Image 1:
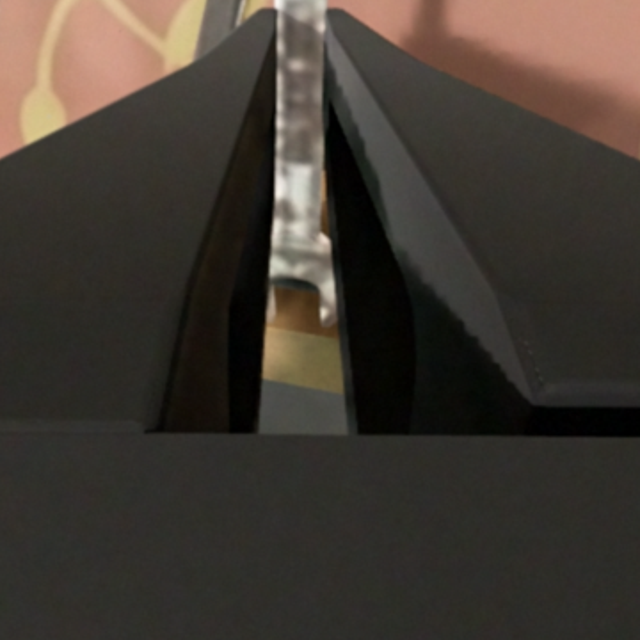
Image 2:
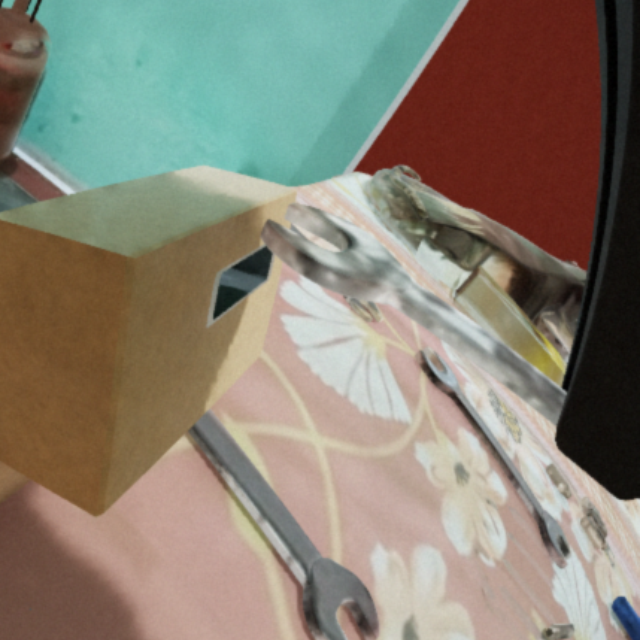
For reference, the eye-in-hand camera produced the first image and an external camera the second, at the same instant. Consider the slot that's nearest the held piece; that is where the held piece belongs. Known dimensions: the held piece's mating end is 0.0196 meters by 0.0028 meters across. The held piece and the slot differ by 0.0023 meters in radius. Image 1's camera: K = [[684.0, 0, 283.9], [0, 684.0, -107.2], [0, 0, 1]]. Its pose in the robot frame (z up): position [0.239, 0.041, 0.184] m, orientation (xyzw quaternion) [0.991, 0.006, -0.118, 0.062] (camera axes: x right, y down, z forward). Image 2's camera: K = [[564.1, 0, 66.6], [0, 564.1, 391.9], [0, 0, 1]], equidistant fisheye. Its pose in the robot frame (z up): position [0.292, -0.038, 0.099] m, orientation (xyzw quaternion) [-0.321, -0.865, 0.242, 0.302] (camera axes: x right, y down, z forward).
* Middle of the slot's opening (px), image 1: [293, 267]
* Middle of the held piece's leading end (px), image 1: [295, 319]
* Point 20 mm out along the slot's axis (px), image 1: [283, 203]
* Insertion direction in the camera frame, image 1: [0.10, 0.86, 0.50]
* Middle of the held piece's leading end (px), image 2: [275, 216]
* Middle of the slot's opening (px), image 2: [247, 276]
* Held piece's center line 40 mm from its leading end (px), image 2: [516, 373]
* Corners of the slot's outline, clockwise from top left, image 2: [220, 273], [275, 240], [267, 279], [211, 321]
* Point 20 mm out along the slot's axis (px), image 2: [367, 320]
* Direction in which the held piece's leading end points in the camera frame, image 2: [-0.72, -0.56, 0.41]
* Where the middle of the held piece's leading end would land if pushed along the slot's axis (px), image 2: [253, 210]
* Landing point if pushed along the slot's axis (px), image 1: [297, 330]

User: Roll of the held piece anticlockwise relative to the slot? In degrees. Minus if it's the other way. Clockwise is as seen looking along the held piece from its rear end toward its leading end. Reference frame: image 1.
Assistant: 7

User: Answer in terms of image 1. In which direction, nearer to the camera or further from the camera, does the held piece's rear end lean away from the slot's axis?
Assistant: Further

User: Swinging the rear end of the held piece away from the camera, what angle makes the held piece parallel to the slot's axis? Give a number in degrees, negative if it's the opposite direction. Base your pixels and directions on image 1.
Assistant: -9

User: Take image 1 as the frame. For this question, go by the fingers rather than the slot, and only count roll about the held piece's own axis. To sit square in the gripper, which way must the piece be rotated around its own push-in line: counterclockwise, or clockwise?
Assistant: It must be rotated counterclockwise, by 6 degrees.

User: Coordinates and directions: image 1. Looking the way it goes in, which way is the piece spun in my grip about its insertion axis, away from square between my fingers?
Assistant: Clockwise

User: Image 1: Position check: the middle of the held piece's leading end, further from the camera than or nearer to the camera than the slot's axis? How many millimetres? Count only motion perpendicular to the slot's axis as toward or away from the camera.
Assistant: Nearer, 12 mm

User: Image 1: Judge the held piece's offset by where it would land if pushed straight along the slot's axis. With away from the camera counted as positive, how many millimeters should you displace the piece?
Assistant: 12 mm

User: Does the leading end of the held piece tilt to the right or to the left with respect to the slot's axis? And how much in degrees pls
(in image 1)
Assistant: Left, 8 degrees
